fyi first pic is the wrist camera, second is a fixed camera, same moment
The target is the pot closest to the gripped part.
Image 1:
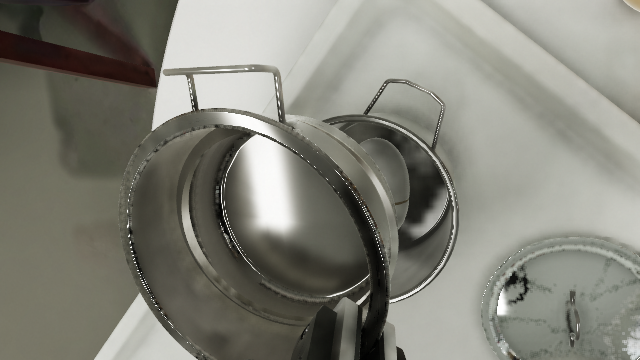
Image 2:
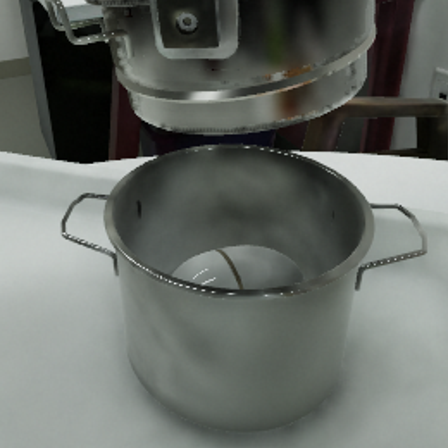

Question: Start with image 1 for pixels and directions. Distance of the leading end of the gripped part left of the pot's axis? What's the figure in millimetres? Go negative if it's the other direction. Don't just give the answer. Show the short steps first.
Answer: Leading end at (300, 213), pot at (355, 214)
Gap along the axis ≈ 37.5 mm
Pushed straight in, it lands at (326, 192)
Its miss has a component of 29.0 px left
Scale that way ≈ 1.99 px/mm
Offset = 29.0 / 1.99 = 14.6 mm
So: +14.6
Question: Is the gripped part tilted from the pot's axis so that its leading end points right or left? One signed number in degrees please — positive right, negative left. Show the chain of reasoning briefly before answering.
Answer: Leading end at (300, 213)
30 mm back along its center line: (263, 245)
If it were straight, that would be at (269, 238)
The difference has a component of 6.7 px left
At about 2.65 px/mm, that's 6.7 / 2.65 = 2.5 mm
Its rear end leans asin(2.5 / 30) = 5° that way, so its leading end points right
So: +5
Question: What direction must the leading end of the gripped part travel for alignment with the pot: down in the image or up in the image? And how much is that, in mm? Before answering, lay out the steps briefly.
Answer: Leading end at (300, 213), pot at (355, 214)
Gap along the axis ≈ 37.5 mm
Pushed straight in, it lands at (326, 192)
Its miss has a component of 20.1 px up in the image
Scale that way ≈ 1.98 px/mm
Offset = 20.1 / 1.98 = 10.2 mm
So: down, 10.2 mm
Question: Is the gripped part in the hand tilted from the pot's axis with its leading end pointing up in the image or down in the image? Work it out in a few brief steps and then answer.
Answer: Leading end at (300, 213)
30 mm back along its center line: (263, 245)
If it were straight, that would be at (269, 238)
The difference has a component of 8.4 px down in the image
At about 2.71 px/mm, that's 8.4 / 2.71 = 3.1 mm
Its rear end leans asin(3.1 / 30) = 6° that way, so its leading end points up in the image
So: up
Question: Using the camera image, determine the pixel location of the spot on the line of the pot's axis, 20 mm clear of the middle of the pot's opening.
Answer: (345, 227)
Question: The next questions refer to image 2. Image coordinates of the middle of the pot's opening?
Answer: (233, 202)
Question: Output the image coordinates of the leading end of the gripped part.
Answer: (243, 90)
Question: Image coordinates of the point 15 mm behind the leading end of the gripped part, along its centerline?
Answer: (238, 50)
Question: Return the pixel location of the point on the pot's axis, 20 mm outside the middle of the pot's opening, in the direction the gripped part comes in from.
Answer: (234, 155)
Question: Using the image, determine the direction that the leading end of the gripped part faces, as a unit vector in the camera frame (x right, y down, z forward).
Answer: [0.19, 0.90, 0.40]
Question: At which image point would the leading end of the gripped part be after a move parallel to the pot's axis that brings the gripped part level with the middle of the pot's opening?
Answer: (241, 178)
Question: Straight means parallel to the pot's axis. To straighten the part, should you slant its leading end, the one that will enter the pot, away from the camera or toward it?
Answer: away
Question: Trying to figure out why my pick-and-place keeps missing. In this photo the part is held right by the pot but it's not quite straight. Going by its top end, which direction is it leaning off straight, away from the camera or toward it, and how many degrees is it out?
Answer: Away from the camera, 2°
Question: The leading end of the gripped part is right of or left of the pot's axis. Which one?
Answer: right
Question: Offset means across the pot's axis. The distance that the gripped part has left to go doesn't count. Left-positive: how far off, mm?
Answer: -2.6 mm
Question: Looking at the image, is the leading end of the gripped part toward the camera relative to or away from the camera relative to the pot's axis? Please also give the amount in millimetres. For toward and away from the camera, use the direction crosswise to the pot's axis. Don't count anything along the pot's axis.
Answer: away, 17.6 mm
